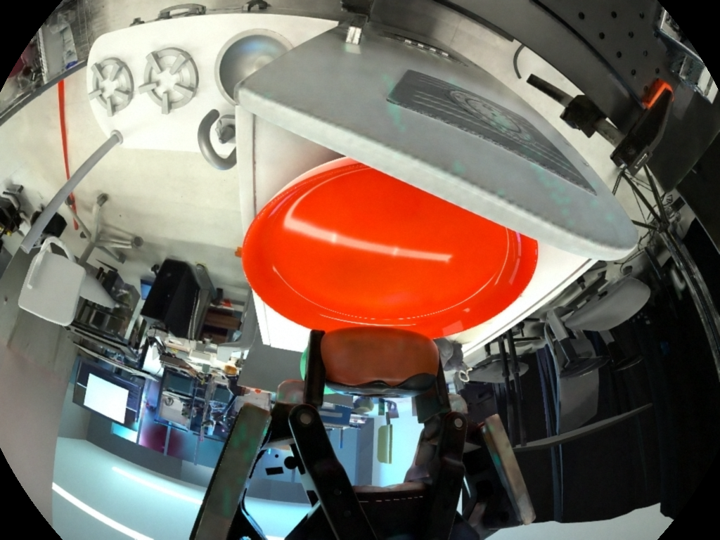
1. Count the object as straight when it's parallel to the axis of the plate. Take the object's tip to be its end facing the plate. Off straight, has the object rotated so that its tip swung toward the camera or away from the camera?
Toward the camera
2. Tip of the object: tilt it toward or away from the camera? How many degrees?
Away, 8°
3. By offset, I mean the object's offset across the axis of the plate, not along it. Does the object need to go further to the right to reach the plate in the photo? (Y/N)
Y
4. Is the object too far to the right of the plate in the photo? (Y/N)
N
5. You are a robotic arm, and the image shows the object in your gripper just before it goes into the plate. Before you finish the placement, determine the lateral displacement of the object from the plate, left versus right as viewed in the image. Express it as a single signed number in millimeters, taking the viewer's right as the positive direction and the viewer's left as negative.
-7.1 mm
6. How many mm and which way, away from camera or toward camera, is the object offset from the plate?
15.1 mm toward the camera.
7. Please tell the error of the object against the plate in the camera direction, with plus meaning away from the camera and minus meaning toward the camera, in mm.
-15.1 mm
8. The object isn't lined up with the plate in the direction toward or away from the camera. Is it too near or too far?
Too near
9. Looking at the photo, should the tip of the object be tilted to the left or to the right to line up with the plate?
To the left.
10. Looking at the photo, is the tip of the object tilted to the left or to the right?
To the right.
